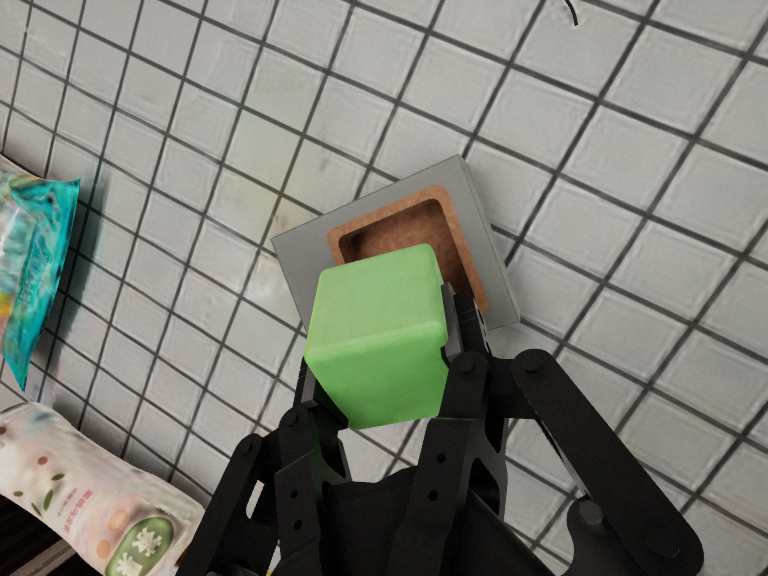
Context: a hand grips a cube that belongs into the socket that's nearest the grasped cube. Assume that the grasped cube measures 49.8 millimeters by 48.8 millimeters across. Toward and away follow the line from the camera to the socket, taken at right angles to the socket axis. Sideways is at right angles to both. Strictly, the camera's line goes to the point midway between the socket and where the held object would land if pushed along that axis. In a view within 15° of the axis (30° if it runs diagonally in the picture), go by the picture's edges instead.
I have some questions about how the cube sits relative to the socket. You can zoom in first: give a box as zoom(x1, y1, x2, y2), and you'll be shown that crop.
zoom(280, 140, 600, 460)
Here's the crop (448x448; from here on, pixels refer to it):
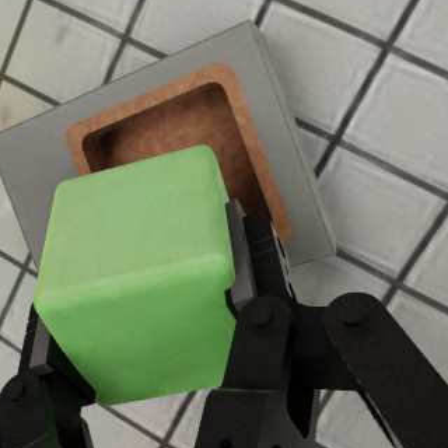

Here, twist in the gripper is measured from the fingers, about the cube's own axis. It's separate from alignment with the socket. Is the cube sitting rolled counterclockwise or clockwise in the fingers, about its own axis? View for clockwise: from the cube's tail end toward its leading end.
clockwise

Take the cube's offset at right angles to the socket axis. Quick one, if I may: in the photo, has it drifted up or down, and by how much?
Down, 7.8 mm

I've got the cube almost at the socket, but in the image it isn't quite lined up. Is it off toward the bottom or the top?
bottom

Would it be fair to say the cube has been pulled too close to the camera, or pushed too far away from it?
pushed

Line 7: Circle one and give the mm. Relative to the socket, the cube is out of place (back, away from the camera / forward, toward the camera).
Back, away from the camera, 5.9 mm

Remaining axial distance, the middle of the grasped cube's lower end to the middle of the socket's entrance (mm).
17.8 mm

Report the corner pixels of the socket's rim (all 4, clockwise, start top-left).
(78, 137), (220, 77), (276, 230), (130, 277)

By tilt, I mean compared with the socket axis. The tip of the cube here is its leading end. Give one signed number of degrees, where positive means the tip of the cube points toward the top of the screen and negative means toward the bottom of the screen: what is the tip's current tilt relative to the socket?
34.5

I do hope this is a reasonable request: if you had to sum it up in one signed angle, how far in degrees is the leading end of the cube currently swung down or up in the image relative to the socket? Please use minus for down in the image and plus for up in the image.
+34.5°

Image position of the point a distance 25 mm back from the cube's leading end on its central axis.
(154, 273)

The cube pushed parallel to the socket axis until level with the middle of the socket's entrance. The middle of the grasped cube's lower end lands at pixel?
(168, 209)

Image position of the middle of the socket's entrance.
(173, 182)

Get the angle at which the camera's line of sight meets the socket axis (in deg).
15.9

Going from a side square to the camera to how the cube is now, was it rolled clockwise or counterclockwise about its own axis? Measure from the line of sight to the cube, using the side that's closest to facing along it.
counterclockwise

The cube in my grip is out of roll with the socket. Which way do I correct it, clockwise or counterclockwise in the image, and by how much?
Counterclockwise, by 8.4°.

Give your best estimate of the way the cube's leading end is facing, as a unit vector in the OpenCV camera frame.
[0.01, -0.63, 0.77]
